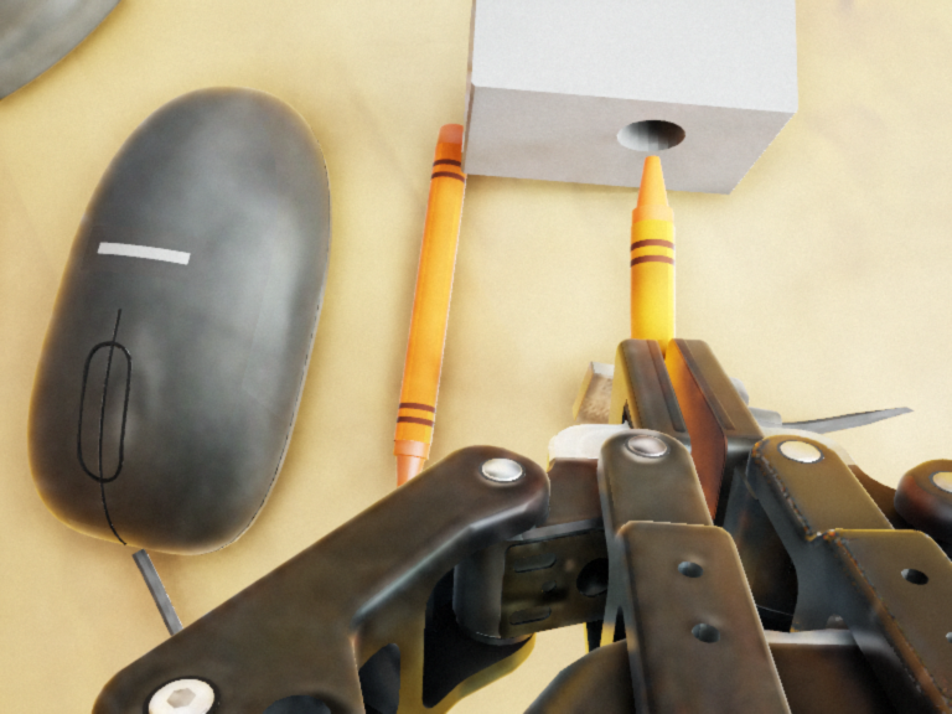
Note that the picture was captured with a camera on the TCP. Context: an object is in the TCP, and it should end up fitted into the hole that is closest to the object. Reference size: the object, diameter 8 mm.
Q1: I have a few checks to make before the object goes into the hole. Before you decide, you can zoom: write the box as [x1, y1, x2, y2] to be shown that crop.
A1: [540, 50, 830, 340]
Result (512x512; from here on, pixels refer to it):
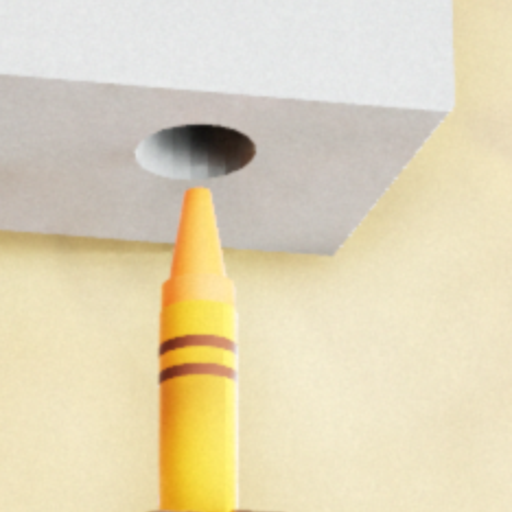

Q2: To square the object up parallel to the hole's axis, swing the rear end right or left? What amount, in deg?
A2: Left, 1°
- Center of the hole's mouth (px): (195, 152)
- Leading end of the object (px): (197, 189)
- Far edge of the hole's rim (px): (194, 179)
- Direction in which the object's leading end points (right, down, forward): [0.04, -0.97, 0.23]
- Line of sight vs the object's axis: 65°
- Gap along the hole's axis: 5.1 mm
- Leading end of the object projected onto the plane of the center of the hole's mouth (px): (197, 145)
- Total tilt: 1°
